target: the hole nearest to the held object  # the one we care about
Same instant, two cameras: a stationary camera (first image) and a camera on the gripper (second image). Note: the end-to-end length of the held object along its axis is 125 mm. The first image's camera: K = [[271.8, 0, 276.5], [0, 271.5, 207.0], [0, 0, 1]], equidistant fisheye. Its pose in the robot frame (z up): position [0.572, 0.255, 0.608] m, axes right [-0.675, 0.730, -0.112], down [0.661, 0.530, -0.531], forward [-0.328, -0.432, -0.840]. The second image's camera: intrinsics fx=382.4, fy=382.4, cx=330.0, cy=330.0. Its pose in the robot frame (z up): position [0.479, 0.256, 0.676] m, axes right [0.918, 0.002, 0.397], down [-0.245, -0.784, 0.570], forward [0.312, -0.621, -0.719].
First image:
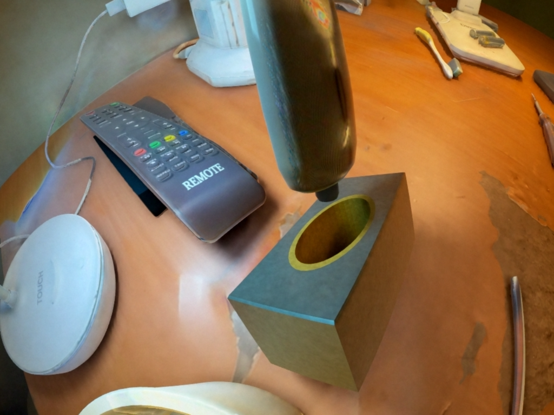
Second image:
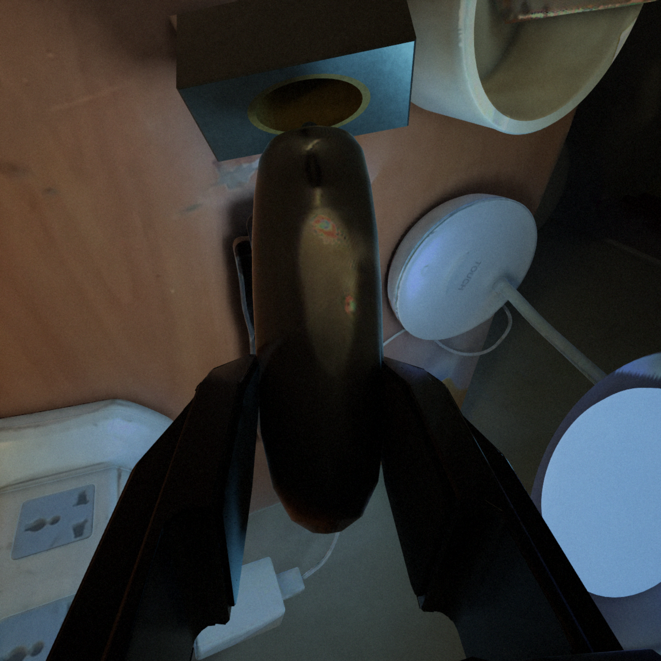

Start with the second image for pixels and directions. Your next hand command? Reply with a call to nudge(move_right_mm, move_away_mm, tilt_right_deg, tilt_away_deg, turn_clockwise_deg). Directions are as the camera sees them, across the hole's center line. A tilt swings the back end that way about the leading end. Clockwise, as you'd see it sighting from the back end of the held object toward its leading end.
nudge(0.7, 0.1, 3, 9, 0)
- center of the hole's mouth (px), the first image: x=335, y=226
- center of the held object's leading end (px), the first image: x=327, y=197
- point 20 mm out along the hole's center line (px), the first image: x=317, y=169
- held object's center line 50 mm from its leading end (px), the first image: x=298, y=32
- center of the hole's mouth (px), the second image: x=308, y=107
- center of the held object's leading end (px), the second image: x=309, y=129
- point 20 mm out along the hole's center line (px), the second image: x=314, y=152
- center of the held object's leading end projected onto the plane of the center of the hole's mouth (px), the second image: x=306, y=107
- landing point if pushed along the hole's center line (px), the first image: x=336, y=224
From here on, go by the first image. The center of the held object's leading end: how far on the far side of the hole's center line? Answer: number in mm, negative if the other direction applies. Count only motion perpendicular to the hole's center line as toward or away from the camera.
0.5
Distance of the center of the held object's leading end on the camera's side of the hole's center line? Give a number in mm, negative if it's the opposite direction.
-0.5
